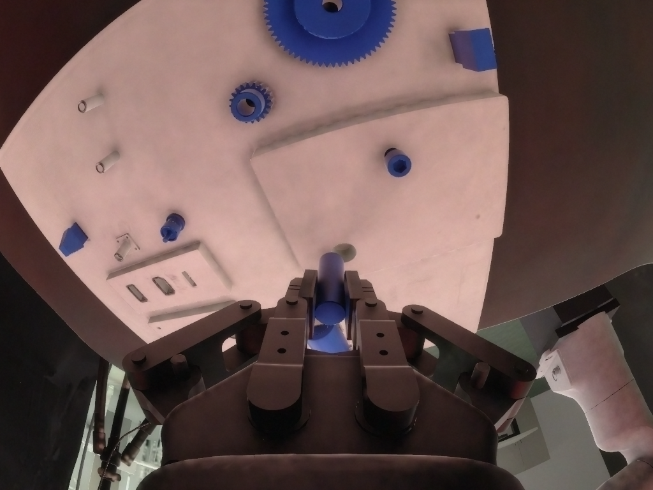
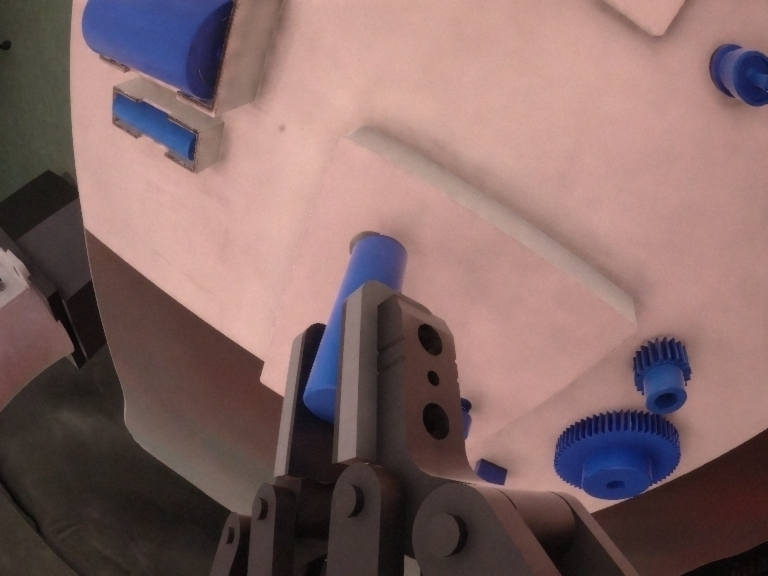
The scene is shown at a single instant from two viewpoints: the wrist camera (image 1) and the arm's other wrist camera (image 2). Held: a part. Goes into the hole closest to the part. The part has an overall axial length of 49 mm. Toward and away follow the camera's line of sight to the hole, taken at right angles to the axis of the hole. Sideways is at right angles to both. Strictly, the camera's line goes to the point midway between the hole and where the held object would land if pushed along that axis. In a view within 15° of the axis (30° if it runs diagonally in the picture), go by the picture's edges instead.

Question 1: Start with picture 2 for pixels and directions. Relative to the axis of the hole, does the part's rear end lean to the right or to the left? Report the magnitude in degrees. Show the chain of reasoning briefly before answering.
Leading end at (380, 256)
10 mm back along its center line: (374, 279)
If it were straight, that would be at (366, 276)
The difference has a component of 8.2 px to the right
At about 3.77 px/mm, that's 8.2 / 3.77 = 2.2 mm
Its rear end leans asin(2.2 / 10) = 13° that way, so its leading end points to the left
Answer: right, 13°

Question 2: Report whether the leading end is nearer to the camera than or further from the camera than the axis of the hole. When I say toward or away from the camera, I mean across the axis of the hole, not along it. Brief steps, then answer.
Picture 2: leading end at (380, 256), hole at (374, 255)
Picture 1: leading end at (331, 262), hole at (343, 253)
Let g be the gap along the axis, d the offset away from picture 2's camera, and s the offset to the right in picture 2
s ≈ 1.7 mm
In picture 2 it looks -0.8 mm out along the axis: 0.65 g + 0.76 d - 0.01 s = -0.8
In picture 1 it looks -8.6 mm across the axis (right is positive): 1.0 d - 0.05 s = -8.6
Solving: g = 8.8 mm, d = -8.5 mm
Answer: nearer

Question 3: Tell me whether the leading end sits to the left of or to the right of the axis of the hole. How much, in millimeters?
right, 1.7 mm

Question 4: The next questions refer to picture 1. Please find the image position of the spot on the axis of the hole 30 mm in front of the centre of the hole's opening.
(348, 286)

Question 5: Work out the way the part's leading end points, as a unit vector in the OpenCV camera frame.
[0.03, -0.46, 0.89]

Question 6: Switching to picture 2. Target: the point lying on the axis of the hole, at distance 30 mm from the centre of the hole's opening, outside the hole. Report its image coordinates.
(330, 316)

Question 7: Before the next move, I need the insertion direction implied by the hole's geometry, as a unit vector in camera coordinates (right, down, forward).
[0.36, -0.59, 0.73]

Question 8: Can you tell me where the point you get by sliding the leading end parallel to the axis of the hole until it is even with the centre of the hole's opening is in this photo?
(391, 240)

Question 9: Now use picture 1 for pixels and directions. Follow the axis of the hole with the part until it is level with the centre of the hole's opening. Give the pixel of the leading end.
(330, 253)

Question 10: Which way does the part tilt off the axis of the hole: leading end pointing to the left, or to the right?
right

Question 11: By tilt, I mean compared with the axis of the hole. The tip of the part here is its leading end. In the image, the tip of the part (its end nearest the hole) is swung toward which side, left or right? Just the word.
right
